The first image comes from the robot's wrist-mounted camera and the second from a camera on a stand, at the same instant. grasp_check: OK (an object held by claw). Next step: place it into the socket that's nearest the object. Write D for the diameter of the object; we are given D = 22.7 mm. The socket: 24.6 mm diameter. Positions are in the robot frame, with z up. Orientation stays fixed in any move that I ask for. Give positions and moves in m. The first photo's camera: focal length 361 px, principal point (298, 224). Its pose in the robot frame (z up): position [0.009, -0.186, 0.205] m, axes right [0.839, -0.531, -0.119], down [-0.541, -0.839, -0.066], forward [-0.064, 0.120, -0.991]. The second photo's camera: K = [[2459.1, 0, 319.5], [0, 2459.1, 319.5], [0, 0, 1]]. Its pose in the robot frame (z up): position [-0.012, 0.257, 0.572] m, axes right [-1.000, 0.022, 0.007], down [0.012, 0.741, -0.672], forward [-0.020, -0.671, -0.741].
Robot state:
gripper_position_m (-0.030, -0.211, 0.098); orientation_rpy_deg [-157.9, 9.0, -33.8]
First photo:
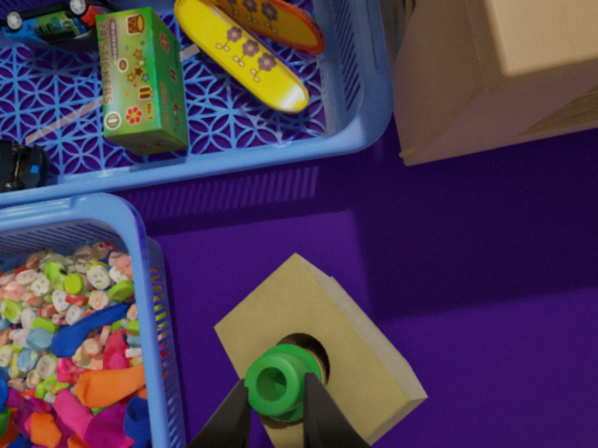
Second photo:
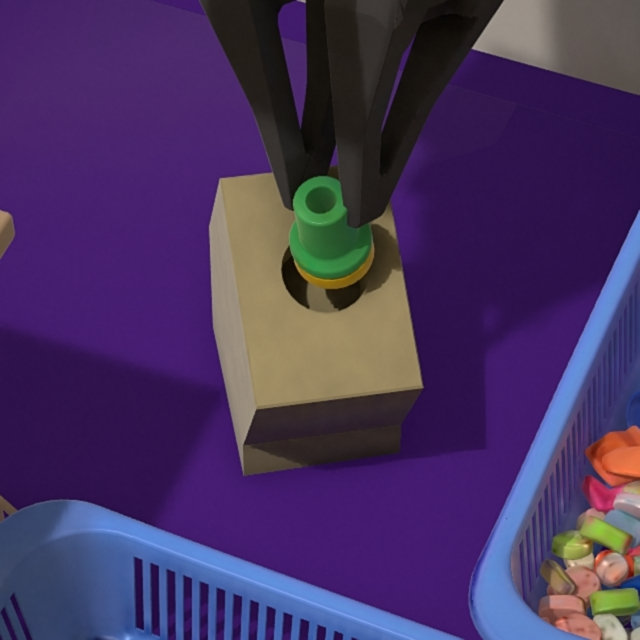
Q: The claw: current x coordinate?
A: -0.030 m
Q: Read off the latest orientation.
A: [-157.9, 9.0, -33.8]
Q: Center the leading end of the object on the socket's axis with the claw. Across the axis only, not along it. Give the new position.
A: (-0.028, -0.208, 0.097)
